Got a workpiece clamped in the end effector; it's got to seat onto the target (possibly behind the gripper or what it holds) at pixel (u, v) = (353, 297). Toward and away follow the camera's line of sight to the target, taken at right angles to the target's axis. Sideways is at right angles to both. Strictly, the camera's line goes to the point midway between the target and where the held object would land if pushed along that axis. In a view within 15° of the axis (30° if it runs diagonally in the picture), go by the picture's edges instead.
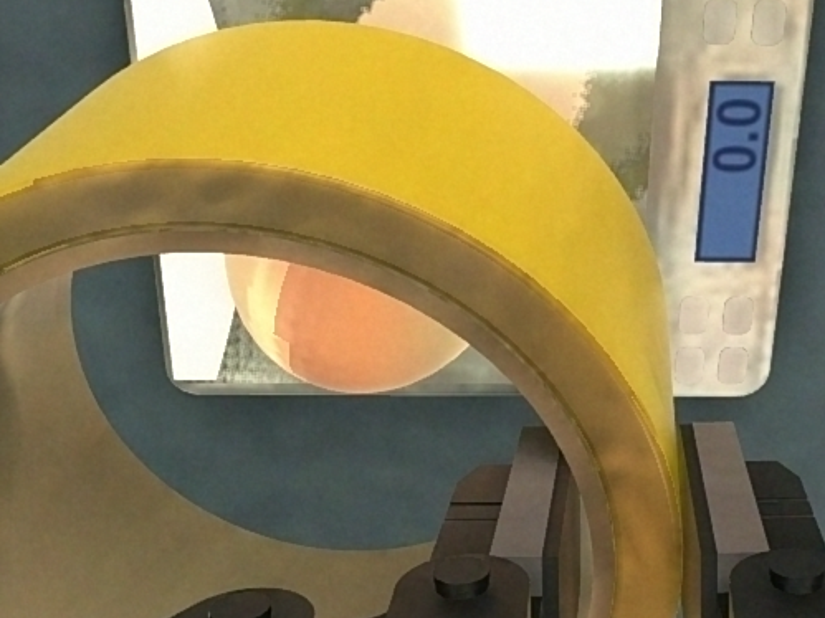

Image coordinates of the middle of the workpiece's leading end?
x=337, y=338
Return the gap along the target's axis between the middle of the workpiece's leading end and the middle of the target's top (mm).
3.7
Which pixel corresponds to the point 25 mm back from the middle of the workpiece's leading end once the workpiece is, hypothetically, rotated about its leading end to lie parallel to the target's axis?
x=304, y=437
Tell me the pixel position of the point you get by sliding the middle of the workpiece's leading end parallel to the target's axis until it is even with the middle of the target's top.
x=342, y=325
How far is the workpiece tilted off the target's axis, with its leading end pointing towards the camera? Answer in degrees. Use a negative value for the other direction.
-1.2
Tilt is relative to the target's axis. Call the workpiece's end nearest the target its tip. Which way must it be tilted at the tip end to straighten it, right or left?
left
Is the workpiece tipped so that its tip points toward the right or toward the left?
Its tip points toward the right.
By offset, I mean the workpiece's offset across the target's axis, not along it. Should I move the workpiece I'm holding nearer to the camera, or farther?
I should move it nearer.
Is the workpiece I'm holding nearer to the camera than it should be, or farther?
It's farther than it should be.
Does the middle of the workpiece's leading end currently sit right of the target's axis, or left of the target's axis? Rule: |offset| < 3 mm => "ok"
ok
